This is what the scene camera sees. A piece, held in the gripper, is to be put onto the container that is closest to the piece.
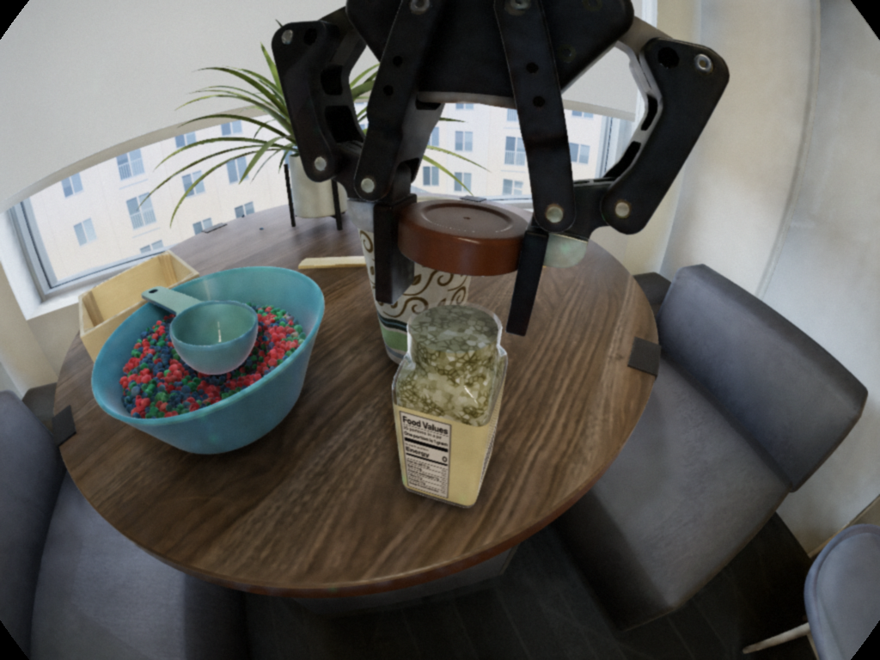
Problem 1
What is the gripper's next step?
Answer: Swing the piece's upper end 5° left, pivoting on its bottom. Shift the piece 2 mm left. Then guide it straight on.

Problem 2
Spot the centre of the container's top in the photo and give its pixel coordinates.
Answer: (454, 323)

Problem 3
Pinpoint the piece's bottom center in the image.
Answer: (463, 247)

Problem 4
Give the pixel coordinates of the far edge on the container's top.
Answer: (456, 299)

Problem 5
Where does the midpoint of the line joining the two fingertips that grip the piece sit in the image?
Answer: (455, 310)

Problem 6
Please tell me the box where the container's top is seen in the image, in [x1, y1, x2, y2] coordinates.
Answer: [407, 300, 502, 352]

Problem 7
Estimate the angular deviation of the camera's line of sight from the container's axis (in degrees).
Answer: 56°

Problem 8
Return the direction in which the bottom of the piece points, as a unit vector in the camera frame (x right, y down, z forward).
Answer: [-0.09, 0.81, 0.58]

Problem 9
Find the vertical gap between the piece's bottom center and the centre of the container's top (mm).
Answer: 31 mm

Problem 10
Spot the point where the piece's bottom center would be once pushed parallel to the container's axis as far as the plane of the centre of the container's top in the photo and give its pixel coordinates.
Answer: (460, 322)

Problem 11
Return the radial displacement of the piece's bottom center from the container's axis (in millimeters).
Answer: 2 mm
